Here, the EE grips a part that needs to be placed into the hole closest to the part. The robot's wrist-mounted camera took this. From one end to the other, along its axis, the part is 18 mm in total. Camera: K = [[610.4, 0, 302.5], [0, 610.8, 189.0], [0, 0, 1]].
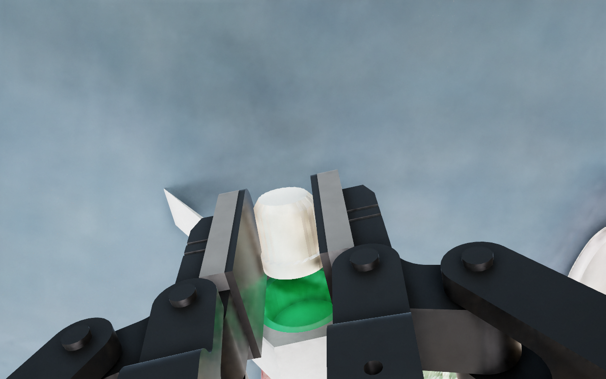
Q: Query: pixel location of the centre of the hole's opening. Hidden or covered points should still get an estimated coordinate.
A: x=301, y=296

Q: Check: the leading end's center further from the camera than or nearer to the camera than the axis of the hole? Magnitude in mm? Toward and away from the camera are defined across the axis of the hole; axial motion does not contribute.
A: Further, 4 mm

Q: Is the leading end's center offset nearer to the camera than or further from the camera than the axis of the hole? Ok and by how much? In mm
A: Further, 4 mm

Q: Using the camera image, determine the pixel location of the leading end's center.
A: x=296, y=263

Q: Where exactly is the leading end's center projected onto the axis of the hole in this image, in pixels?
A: x=297, y=274

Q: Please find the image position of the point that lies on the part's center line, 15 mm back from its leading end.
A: x=285, y=206

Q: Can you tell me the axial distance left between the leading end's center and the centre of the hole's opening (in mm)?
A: 7 mm

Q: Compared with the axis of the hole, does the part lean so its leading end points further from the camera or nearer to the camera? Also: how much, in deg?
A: Nearer, 12.9 degrees

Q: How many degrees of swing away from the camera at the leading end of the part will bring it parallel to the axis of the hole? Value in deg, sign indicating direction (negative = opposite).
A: 12.9

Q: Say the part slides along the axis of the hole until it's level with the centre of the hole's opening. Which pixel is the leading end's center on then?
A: x=300, y=285
